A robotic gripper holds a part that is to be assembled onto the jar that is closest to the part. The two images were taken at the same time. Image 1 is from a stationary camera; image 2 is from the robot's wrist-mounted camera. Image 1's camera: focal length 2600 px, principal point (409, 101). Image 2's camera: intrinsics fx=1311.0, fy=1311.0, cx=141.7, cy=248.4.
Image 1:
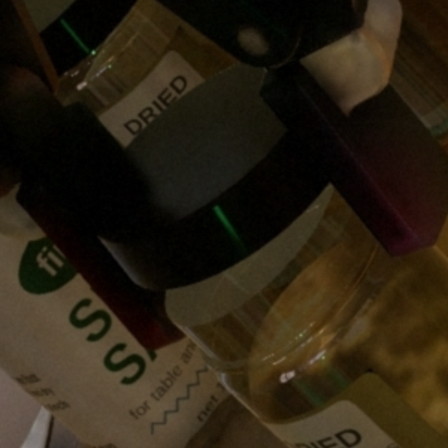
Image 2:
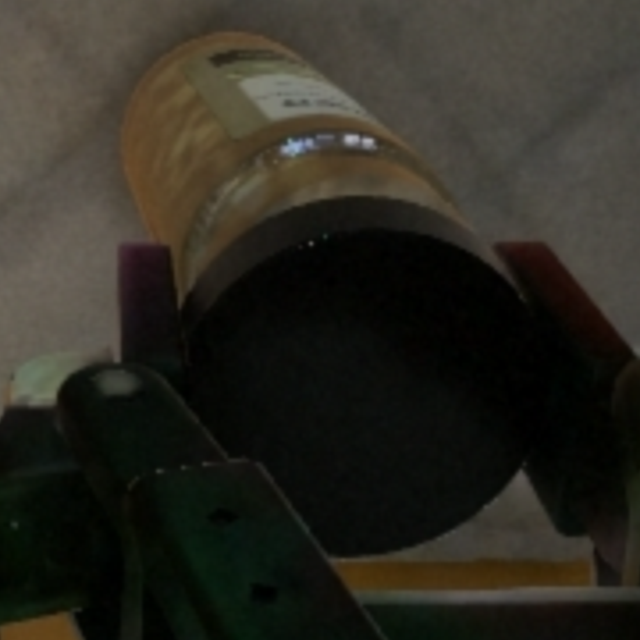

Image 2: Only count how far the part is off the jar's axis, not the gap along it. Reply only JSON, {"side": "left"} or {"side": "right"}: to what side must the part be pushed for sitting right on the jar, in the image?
{"side": "right"}
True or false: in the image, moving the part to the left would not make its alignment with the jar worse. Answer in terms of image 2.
False
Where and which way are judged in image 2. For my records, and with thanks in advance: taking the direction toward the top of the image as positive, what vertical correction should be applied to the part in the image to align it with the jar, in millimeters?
+4 mm
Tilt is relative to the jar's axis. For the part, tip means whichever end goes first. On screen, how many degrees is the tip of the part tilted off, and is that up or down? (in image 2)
3°, up
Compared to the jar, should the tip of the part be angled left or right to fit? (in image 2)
Left.
